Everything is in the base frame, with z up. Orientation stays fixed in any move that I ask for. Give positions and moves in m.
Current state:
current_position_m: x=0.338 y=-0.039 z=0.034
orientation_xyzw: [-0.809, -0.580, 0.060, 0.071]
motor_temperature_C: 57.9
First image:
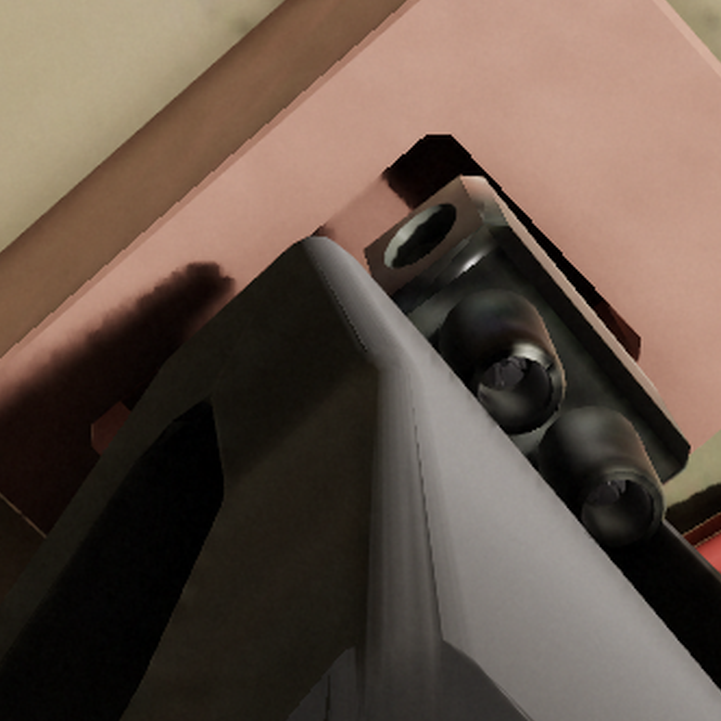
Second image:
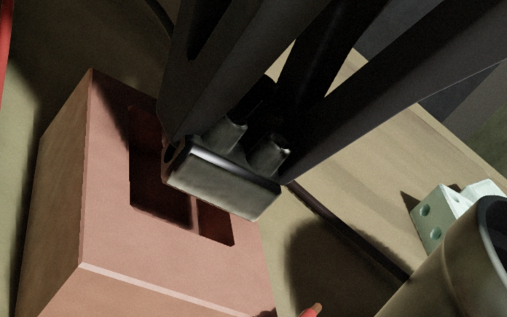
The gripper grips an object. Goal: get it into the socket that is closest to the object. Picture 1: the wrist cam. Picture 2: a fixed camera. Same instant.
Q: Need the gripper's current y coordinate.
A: -0.039 m

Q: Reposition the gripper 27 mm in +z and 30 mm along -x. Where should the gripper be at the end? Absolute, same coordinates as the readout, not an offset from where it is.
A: x=0.308 y=-0.039 z=0.061

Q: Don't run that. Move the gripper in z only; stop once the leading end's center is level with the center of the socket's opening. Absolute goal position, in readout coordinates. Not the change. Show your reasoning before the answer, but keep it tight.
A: Now at x=0.338 y=-0.039 z=0.034
Move by x=0.000 y=0.000 z=-0.007
x: 0.338 + 0.000 = 0.338
y: -0.039 + 0.000 = -0.039
z: 0.034 - 0.007 = 0.027
=> x=0.338 y=-0.039 z=0.027
